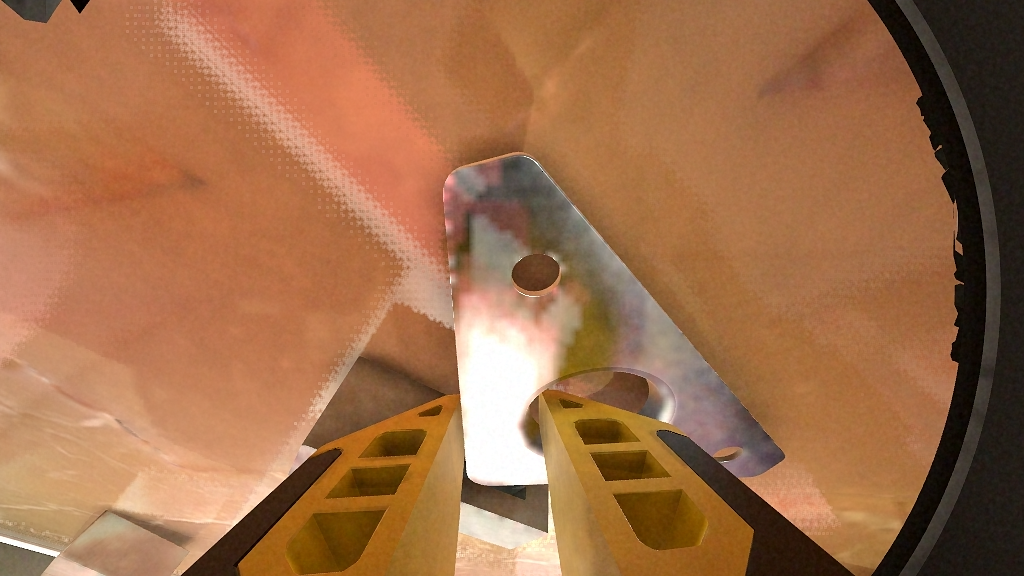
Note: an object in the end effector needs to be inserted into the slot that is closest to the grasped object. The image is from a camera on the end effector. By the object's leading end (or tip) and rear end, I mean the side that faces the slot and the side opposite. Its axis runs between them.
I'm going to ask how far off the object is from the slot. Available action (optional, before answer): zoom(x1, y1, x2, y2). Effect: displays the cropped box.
zoom(250, 96, 730, 576)
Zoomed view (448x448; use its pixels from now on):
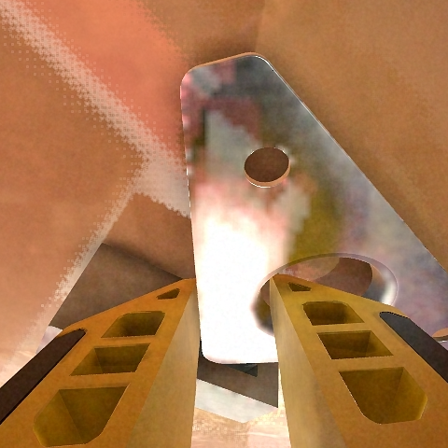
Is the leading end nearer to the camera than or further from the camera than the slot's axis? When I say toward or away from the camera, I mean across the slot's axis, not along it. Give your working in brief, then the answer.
Leading end at [210, 358], slot at [218, 355]
Gap along the axis ≈ 3.3 mm
Pushed straight in, it lands at [206, 361]
Its miss has a component of 13.1 px nearer to the camera
Scale that way ≈ 2.47 px/mm
Offset = 13.1 / 2.47 = 5.3 mm
Answer: Nearer
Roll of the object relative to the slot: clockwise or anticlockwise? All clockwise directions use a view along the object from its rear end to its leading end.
Anticlockwise
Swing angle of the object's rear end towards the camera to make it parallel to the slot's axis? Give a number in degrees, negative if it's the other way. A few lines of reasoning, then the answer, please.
If it were straight, the object would be seen about 32° from end-on
It's seen about 47° from end-on
Its rear end leans 47 - 32 = 15° further from the camera, so its leading end points nearer to the camera
Answer: 15
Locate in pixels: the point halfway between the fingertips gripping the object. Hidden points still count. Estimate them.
[235, 290]
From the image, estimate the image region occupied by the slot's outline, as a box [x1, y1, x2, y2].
[173, 332, 258, 377]
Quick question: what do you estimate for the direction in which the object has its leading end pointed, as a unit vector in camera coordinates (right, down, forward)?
[-0.73, 0.58, 0.36]
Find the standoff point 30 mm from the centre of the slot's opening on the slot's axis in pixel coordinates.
[263, 324]
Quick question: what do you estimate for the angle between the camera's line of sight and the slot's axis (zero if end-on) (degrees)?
33
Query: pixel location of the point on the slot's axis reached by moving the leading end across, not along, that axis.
[222, 352]
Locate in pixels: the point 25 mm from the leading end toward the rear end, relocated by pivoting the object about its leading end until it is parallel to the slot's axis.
[248, 332]
